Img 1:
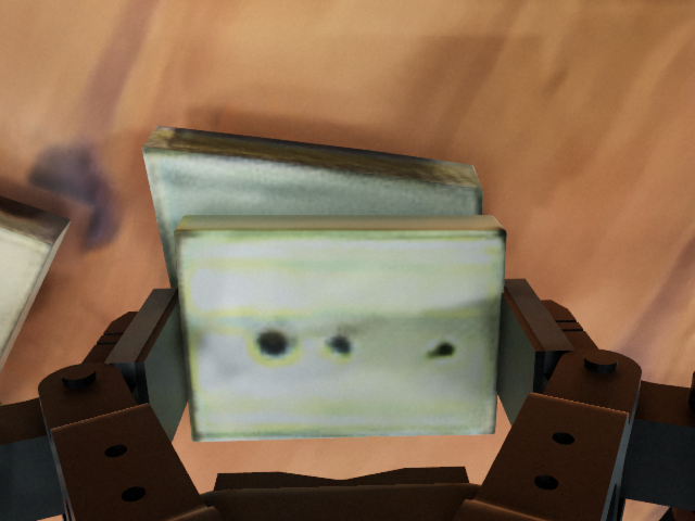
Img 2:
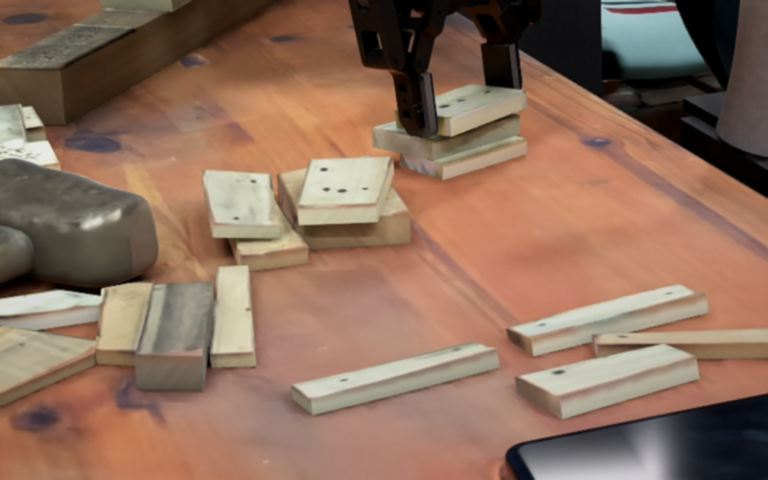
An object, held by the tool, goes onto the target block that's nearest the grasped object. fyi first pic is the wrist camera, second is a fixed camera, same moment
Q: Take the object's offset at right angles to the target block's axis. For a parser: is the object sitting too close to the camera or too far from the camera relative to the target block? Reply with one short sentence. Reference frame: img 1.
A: It is too far from the camera.
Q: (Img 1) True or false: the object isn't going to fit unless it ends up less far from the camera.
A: True
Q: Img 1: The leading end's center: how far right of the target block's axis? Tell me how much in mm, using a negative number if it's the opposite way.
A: +3.4
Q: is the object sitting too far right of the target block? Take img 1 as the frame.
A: yes
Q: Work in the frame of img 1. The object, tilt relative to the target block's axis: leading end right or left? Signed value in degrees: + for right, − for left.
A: +1
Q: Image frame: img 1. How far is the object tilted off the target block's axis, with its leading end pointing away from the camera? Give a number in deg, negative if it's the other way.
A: +4
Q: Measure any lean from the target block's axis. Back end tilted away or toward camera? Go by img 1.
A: toward
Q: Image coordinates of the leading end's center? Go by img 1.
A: (339, 317)
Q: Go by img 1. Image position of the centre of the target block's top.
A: (322, 270)
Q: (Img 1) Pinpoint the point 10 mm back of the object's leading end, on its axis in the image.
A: (339, 337)
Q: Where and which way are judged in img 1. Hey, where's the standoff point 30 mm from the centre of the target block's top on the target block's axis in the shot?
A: (322, 343)
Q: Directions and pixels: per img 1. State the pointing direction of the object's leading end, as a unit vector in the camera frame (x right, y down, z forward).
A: [-0.01, -0.34, 0.94]
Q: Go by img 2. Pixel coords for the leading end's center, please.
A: (461, 118)
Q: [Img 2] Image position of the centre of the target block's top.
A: (446, 120)
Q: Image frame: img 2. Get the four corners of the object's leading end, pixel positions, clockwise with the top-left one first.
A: (395, 128), (471, 100), (528, 108), (451, 137)
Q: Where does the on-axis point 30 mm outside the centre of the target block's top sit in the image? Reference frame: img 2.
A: (443, 72)
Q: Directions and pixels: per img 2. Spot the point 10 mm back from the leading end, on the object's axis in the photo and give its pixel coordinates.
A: (459, 102)
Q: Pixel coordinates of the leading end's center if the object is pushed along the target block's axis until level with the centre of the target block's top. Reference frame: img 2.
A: (462, 122)
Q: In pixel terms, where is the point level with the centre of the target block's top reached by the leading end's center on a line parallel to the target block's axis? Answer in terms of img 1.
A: (339, 311)
